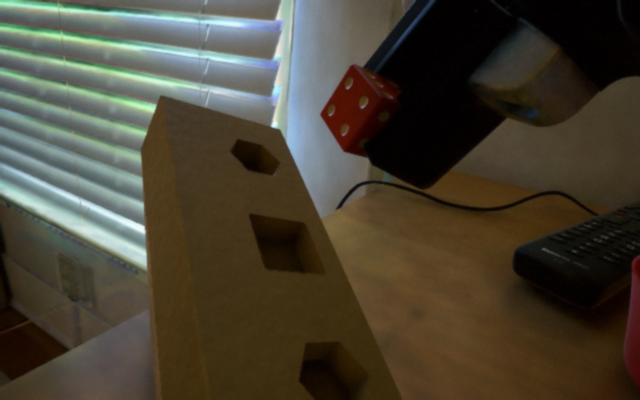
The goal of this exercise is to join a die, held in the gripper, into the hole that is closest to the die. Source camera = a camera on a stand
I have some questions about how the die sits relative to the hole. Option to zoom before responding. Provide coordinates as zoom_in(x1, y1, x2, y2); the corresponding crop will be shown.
zoom_in(130, 60, 440, 370)
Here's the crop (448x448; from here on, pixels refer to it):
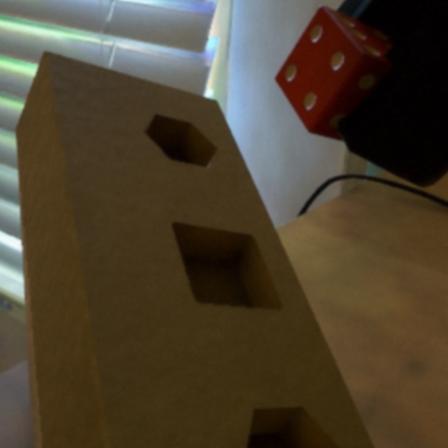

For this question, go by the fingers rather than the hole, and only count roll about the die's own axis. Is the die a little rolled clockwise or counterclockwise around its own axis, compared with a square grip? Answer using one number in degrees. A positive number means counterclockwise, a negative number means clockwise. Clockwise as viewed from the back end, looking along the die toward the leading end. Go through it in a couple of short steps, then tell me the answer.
Across its leading end, its midline runs from [289, 106] to [354, 123]
Square in the fingers, that would run from [287, 103] to [356, 126]
So it's rolled about 5° counterclockwise
Answer: 5

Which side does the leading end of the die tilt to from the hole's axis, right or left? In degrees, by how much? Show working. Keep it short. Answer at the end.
Leading end at [323, 115]
10 mm back along its center line: [357, 64]
If it were straight, that would be at [358, 64]
The difference has a component of 0.8 px left
At about 6.51 px/mm, that's 0.8 / 6.51 = 0.1 mm
Its back end leans asin(0.1 / 10) = 1° that way, so its leading end points right
Answer: 1° right

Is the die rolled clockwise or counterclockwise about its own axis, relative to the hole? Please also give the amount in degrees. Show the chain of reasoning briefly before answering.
Across its leading end, its midline runs from [289, 106] to [354, 123]
Matched to the hole, that would run from [288, 104] to [355, 124]
So it's rolled about 3° counterclockwise
Answer: 3° counterclockwise

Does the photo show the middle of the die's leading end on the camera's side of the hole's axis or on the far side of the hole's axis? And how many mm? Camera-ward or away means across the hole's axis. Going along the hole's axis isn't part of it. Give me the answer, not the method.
2.9 mm to the camera's side

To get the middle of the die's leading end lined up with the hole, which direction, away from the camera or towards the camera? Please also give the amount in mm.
2.9 mm away

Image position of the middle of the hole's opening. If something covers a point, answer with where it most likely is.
[227, 265]

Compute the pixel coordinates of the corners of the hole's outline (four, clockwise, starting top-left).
[170, 221], [252, 233], [284, 310], [195, 304]

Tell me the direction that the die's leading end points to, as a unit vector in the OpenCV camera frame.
[-0.48, 0.71, 0.51]

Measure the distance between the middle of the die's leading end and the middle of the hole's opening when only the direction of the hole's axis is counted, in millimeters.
38.5

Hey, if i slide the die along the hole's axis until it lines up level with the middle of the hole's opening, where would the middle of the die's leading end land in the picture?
[217, 269]

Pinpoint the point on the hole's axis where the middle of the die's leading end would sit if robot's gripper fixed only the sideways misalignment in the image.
[332, 113]
